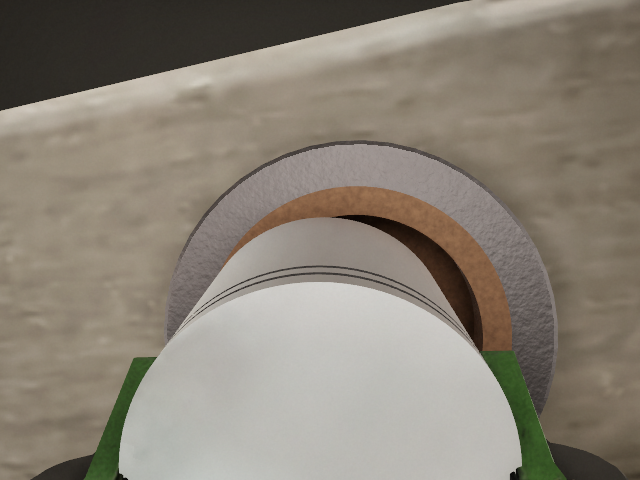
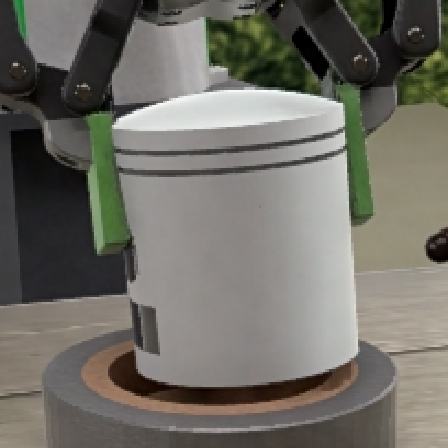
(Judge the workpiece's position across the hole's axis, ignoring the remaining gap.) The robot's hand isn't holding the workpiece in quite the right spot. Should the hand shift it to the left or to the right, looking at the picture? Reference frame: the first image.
It should shift it to the right.
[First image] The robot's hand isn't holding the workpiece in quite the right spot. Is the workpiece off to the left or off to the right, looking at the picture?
It's off to the left.
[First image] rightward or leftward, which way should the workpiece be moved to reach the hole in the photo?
rightward
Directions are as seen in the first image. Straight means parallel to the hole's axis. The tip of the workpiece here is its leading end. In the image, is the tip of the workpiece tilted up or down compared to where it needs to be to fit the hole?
up
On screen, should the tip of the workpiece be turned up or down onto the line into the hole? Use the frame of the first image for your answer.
down
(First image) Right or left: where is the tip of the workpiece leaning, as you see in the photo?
left
